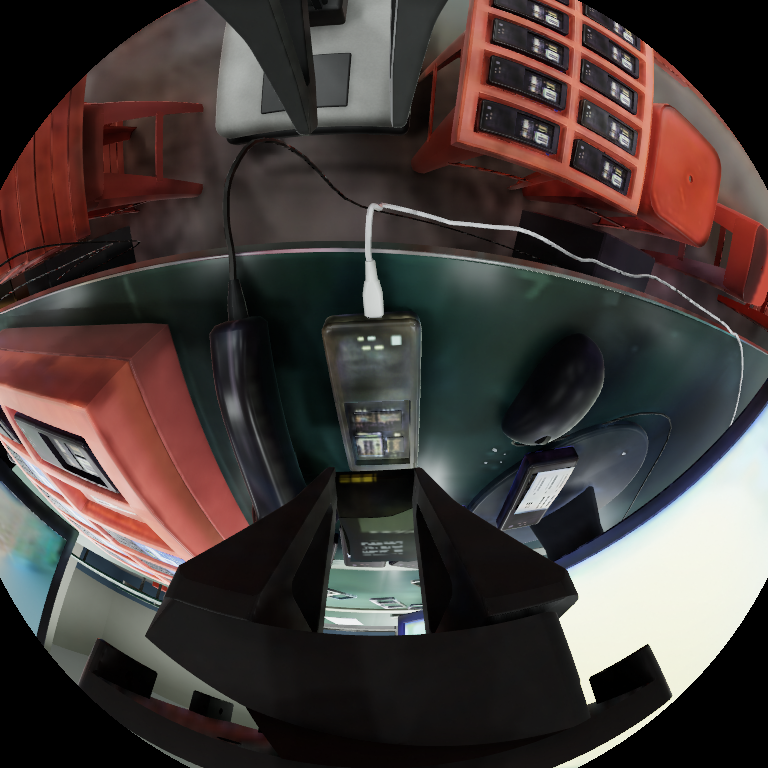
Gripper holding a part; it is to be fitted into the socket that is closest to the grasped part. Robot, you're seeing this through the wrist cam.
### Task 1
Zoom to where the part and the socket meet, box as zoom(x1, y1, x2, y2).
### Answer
zoom(180, 280, 510, 610)
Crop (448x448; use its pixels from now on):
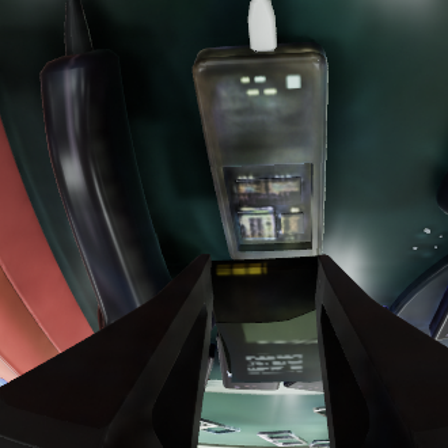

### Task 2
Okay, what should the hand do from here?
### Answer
Swing the part's tail end 14° farther from the camera, pivoting on its leading end. Shift the part 1 mm right and 10 mm farther from the camera. Then guide it straight in.

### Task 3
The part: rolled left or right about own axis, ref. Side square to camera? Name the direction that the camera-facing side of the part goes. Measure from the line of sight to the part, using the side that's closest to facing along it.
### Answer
left

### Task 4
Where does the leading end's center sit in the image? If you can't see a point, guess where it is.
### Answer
[269, 317]

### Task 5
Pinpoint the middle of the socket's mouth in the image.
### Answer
[271, 212]

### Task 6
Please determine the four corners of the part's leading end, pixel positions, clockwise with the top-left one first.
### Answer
[205, 259], [320, 253], [319, 360], [229, 363]

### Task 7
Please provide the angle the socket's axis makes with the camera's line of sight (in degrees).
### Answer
47

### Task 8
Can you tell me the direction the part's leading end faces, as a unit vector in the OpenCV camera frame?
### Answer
[-0.01, -0.38, 0.92]

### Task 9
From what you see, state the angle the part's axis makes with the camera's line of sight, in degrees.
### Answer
48

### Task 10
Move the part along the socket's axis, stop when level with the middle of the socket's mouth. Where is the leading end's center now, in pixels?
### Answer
[269, 197]
